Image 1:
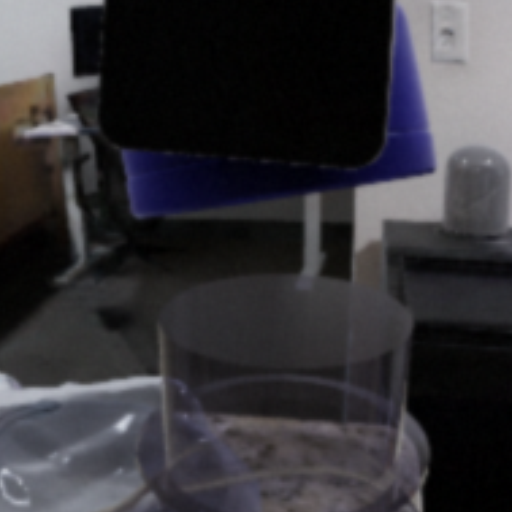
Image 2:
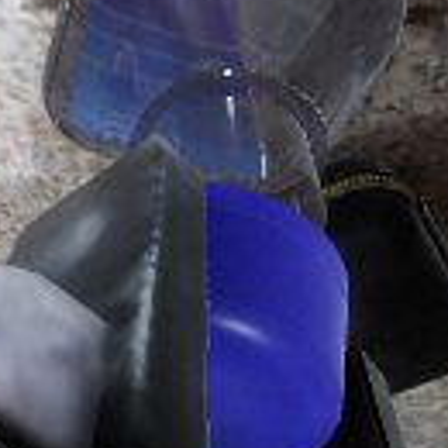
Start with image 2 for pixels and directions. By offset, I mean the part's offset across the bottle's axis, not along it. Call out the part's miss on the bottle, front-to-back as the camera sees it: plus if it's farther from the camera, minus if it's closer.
-3.3 mm
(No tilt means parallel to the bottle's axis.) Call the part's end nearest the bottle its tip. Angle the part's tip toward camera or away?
toward
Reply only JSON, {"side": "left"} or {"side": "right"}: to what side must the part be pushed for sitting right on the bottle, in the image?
{"side": "right"}
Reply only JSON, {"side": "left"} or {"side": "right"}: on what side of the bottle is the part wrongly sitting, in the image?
{"side": "left"}
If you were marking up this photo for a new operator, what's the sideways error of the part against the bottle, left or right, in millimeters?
Left, 2.7 mm
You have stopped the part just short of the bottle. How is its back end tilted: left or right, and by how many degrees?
Left, 14°
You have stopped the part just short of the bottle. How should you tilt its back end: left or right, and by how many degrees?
Right, 14°
